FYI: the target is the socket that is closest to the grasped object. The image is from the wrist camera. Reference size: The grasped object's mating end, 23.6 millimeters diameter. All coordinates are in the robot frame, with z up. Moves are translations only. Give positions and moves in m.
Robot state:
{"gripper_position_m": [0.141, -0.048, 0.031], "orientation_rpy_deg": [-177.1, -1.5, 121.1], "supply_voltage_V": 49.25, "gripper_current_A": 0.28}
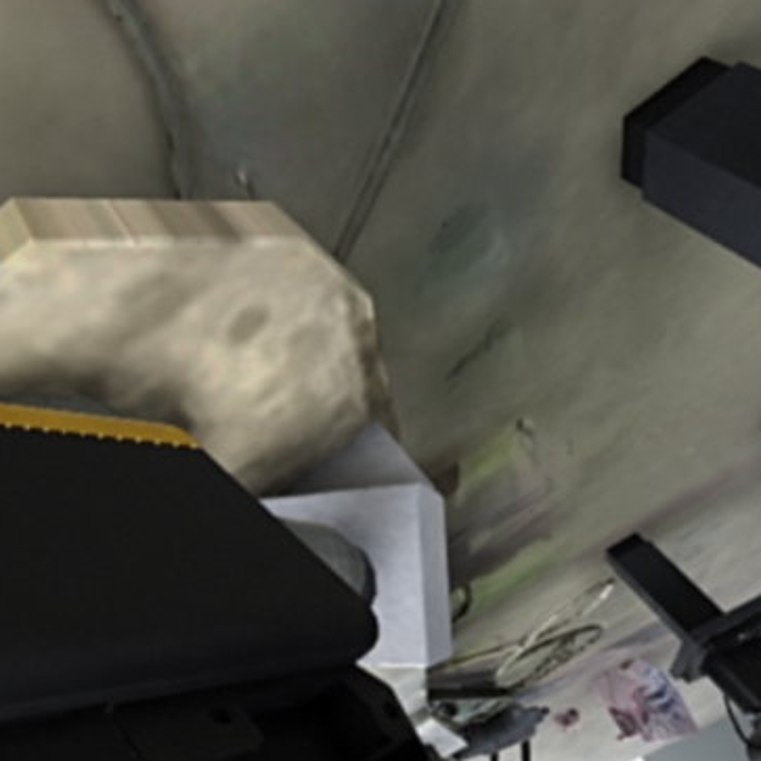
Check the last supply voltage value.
49.25 V

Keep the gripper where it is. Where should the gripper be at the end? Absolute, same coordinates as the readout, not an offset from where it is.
[0.141, -0.048, 0.031]
